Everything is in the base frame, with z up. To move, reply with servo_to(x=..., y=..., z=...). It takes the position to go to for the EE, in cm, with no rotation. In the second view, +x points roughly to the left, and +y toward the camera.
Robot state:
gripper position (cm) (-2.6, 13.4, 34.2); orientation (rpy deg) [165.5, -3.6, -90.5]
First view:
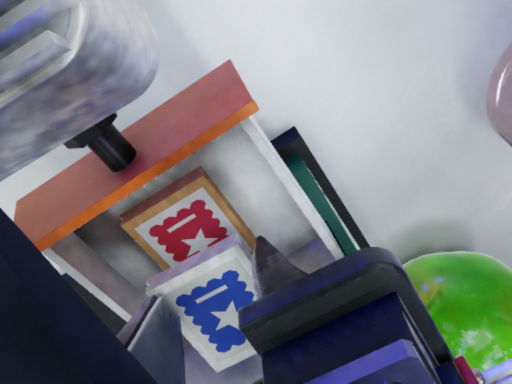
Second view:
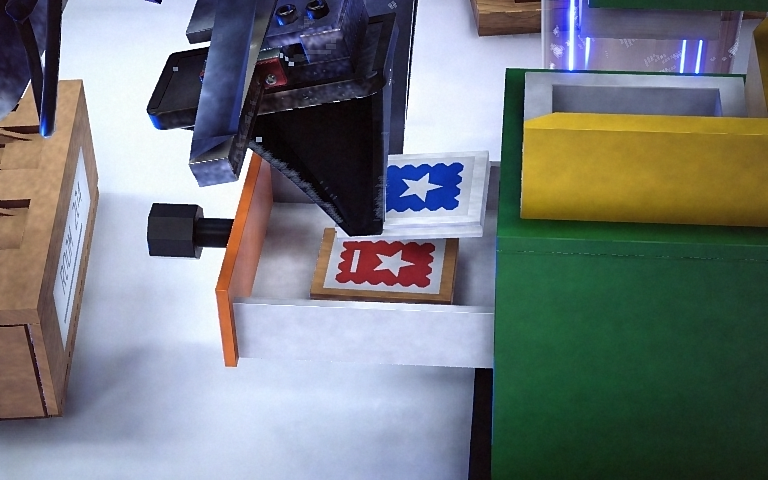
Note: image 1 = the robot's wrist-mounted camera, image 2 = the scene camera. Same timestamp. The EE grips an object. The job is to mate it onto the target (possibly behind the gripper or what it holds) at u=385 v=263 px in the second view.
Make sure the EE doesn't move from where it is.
servo_to(x=-2.6, y=13.4, z=34.2)
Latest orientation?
[165.5, -3.6, -90.5]
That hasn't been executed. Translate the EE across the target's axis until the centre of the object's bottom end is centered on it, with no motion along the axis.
servo_to(x=-1.7, y=13.5, z=34.2)
